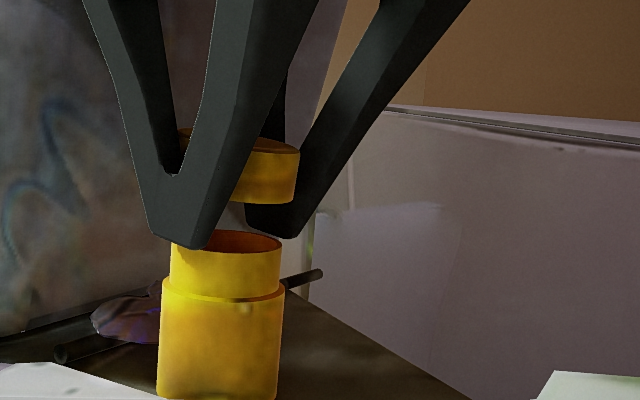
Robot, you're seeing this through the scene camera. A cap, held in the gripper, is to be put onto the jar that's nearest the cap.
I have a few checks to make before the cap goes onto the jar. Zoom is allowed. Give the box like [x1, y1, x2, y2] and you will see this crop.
[160, 110, 350, 300]
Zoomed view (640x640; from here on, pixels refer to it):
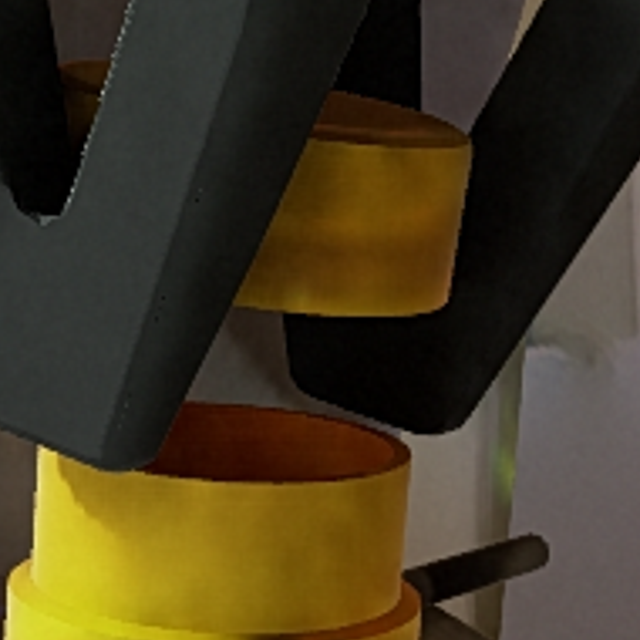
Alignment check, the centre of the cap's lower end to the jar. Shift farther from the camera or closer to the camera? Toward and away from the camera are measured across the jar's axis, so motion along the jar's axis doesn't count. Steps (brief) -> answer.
Bottom at (235, 263), jar at (227, 440)
Gap along the axis ≈ 11.5 mm
Pushed straight on, it lands at (224, 433)
Its miss has a component of 6.5 px farther from the camera
Scale that way ≈ 3.16 px/mm
Offset = 6.5 / 3.16 = 2.1 mm
Answer: closer
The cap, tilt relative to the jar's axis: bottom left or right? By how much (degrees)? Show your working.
Bottom at (235, 263)
10 mm back along its center line: (259, 116)
If it were straight, that would be at (246, 114)
The difference has a component of 12.8 px right
At about 15.29 px/mm, that's 12.8 / 15.29 = 0.8 mm
Its top leans asin(0.8 / 10) = 5° that way, so its bottom points left
Answer: left, 5°
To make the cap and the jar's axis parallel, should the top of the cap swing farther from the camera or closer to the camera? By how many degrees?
farther, 2°
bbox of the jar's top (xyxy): [41, 401, 410, 484]
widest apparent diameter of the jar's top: 370 px
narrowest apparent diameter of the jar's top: 78 px
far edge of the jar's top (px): (230, 403)
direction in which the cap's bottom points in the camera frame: [-0.17, 0.97, 0.17]
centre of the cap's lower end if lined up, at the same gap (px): (239, 268)
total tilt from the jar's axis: 5°
